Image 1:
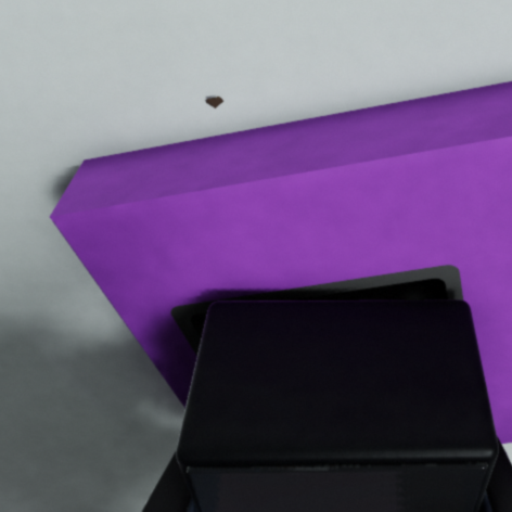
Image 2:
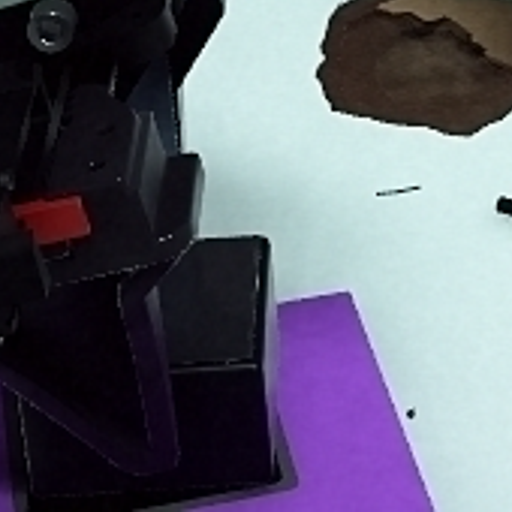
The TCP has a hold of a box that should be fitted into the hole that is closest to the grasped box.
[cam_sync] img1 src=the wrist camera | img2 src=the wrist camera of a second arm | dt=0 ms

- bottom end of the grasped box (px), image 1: (341, 373)
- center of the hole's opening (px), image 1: (342, 375)
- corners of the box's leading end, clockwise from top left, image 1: (208, 296), (470, 295), (442, 432), (240, 434)
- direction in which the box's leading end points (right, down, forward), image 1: [-0.02, -0.65, 0.76]
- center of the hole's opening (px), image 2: (143, 429)
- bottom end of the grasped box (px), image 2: (162, 419)
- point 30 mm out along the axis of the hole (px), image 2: (133, 313)
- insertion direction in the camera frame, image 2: [0.02, 0.93, 0.36]
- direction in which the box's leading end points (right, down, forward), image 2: [0.05, 0.93, 0.36]
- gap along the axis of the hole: 2 mm
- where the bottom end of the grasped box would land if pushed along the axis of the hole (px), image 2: (163, 427)
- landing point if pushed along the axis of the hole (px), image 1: (341, 364)
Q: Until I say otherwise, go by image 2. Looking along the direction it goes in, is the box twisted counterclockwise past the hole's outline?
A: No.
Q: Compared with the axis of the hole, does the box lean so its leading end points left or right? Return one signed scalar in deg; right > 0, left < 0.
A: 1
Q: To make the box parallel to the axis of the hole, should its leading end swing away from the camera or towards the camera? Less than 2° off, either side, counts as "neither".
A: neither
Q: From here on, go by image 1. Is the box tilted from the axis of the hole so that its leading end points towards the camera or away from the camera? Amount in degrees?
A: towards, 1°
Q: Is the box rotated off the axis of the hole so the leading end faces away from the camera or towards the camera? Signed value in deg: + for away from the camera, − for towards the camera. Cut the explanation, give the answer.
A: -1
